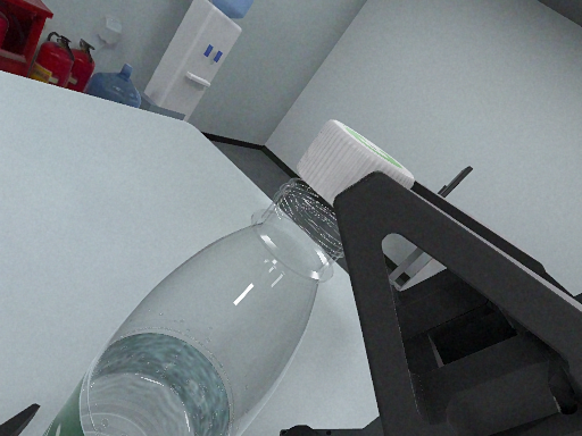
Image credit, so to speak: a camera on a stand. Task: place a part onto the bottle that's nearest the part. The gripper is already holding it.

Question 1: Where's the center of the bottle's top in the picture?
(326, 205)
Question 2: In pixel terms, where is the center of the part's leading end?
(339, 193)
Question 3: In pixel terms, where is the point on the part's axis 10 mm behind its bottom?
(358, 167)
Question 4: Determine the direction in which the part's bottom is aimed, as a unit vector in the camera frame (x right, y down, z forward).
[-0.54, 0.76, 0.36]
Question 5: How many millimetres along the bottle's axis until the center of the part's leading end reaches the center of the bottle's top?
5.1 mm
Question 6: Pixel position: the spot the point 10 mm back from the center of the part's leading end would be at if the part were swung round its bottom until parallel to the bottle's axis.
(360, 168)
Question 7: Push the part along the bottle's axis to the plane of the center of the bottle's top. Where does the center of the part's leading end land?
(328, 205)
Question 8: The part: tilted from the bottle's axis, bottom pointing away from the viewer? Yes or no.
yes
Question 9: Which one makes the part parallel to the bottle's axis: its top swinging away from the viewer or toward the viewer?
away
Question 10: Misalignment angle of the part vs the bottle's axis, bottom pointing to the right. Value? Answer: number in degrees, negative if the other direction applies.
3.4
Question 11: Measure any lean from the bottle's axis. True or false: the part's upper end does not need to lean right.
false
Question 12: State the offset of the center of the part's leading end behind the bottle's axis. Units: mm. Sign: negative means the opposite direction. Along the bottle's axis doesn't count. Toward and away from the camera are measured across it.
1.5
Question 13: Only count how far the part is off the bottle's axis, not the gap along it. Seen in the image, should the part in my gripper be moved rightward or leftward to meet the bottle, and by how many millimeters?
Leftward, 0.7 mm
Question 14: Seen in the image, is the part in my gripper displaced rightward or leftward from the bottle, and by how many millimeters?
Rightward, 0.7 mm
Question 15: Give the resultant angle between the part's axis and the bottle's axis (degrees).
4.6°
